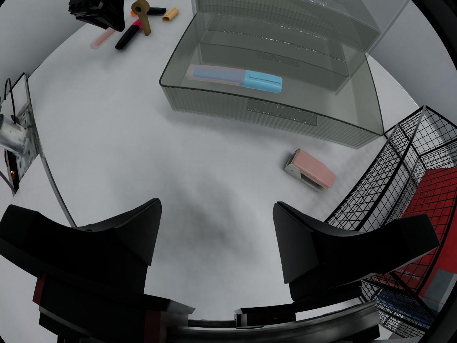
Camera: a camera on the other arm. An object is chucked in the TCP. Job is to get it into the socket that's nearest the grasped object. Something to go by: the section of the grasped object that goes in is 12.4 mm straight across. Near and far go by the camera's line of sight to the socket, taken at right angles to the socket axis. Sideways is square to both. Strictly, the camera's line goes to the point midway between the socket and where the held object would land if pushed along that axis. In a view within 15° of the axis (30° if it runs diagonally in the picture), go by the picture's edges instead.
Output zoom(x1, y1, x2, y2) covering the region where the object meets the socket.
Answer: zoom(80, 0, 180, 100)
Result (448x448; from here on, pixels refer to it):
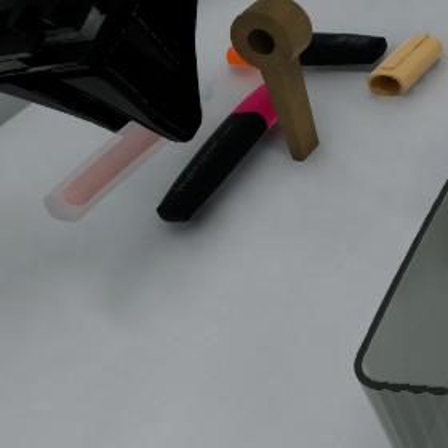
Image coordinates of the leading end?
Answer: (214, 79)
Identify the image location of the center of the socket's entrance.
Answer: (260, 42)
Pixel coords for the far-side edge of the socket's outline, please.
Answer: (252, 49)
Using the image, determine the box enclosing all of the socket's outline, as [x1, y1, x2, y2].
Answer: [247, 28, 274, 54]
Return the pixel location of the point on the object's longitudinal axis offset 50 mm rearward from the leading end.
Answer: (130, 145)
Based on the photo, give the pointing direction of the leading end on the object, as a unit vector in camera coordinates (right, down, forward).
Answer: [0.39, -0.87, 0.31]
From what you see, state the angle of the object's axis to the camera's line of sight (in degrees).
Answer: 53 degrees
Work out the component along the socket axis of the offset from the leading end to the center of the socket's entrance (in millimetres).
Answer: 34.5 mm
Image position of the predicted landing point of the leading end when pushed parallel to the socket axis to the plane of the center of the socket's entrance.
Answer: (261, 37)
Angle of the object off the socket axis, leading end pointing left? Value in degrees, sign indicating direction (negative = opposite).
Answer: -7
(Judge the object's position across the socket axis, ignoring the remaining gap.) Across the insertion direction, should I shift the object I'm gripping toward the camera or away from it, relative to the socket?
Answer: I should shift it away from the camera.
